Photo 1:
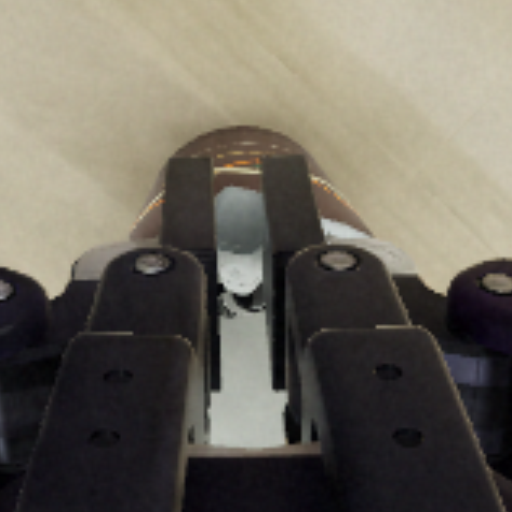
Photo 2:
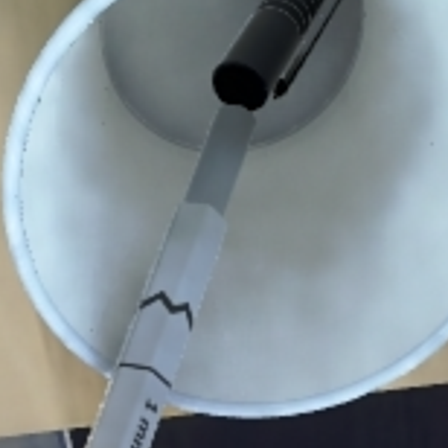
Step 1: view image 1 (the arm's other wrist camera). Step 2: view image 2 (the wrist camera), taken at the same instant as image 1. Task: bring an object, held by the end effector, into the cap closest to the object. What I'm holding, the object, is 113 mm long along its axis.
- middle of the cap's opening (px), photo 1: (253, 289)
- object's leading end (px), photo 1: (242, 277)
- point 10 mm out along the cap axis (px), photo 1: (260, 286)
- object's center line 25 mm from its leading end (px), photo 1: (241, 270)
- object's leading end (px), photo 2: (235, 120)
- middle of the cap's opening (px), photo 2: (239, 87)
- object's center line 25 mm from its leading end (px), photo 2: (201, 213)
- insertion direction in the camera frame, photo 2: [0.45, -0.76, 0.46]
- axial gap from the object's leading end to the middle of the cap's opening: 5 mm
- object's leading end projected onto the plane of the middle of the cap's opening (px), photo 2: (243, 107)
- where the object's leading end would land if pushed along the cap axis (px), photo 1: (239, 279)
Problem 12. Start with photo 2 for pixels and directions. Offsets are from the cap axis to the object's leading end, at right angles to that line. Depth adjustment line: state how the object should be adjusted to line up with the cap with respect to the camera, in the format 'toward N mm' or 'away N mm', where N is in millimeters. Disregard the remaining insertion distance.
toward 4 mm
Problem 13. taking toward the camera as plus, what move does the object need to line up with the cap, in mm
+4 mm
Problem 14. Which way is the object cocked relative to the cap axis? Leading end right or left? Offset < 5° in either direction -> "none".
left
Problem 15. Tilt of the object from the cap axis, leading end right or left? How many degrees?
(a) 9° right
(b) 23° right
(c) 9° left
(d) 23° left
c
